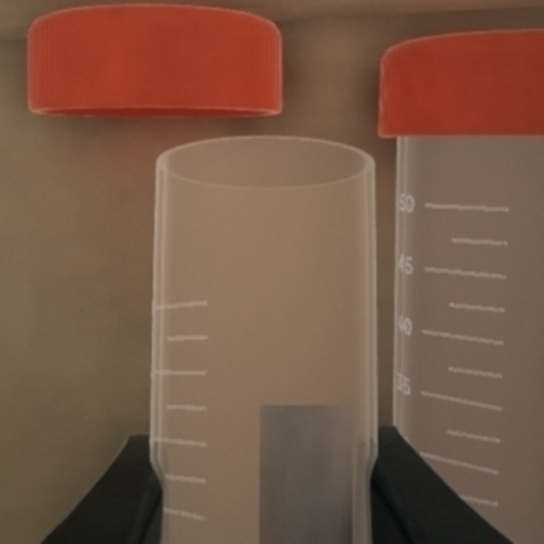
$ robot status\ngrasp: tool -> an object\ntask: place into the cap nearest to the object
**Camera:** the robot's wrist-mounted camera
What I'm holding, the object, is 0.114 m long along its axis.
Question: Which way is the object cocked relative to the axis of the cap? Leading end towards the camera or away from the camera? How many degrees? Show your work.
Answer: If it were straight, the object would be seen about 91° from end-on
It's seen about 76° from end-on
Its tail end leans 91 - 76 = 15° towards the camera, so its leading end points away from the camera
Answer: 15° away
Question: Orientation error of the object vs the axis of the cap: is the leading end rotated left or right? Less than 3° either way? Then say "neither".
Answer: neither
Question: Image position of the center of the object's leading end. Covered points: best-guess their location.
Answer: (265, 165)
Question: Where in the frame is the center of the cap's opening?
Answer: (157, 112)
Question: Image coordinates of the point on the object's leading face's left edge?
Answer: (156, 163)
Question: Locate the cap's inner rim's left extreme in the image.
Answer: (41, 112)
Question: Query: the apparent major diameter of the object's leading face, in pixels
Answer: 216
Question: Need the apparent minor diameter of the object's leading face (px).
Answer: 53
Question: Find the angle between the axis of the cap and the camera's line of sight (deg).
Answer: 88
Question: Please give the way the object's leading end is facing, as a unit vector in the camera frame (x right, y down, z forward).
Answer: [0.01, -0.99, 0.17]
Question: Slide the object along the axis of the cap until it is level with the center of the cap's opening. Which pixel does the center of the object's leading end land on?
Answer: (265, 112)
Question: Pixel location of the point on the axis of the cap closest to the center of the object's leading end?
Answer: (157, 165)
